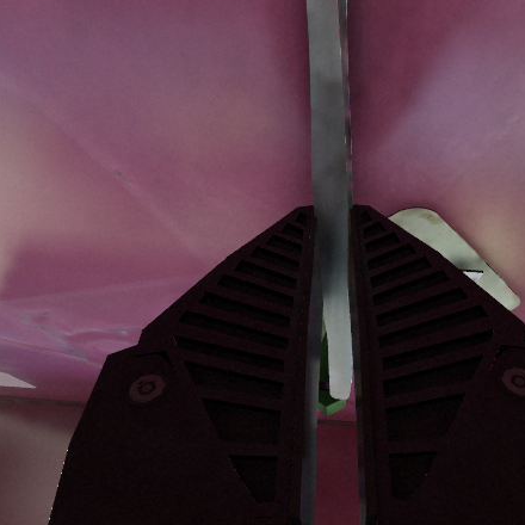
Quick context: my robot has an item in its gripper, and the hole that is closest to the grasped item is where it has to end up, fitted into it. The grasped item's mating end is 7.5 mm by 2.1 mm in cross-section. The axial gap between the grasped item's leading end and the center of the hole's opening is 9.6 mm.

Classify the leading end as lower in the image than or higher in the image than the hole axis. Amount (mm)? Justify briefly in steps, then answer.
Leading end at (340, 396), hole at (327, 386)
Gap along the axis ≈ 9.6 mm
Pushed straight in, it lands at (340, 403)
Its miss has a component of 17.0 px toward the bottom of the picture
Scale that way ≈ 2.49 px/mm
Offset = 17.0 / 2.49 = 6.8 mm
So: Lower, 6.8 mm
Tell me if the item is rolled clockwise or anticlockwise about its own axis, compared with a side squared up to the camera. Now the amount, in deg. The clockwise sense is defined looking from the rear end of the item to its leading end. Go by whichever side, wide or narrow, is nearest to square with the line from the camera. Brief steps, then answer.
Across its leading end, its midline runs from (331, 395) to (348, 397)
Square to the camera, that would run from (331, 397) to (348, 396)
So it's rolled about 10° clockwise
So: Clockwise, 10 degrees
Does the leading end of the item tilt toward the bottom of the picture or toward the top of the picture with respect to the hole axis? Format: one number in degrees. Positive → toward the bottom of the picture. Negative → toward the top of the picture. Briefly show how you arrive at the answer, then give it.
Leading end at (340, 396)
50 mm back along its center line: (337, 304)
If it were straight, that would be at (338, 346)
The difference has a component of 44.9 px toward the top of the picture
At about 3.52 px/mm, that's 44.9 / 3.52 = 12.8 mm
Its rear end leans asin(12.8 / 50) = 15° that way, so its leading end points toward the bottom of the picture
So: +15
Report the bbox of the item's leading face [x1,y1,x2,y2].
[331, 393, 348, 400]
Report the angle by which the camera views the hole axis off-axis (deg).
16 degrees
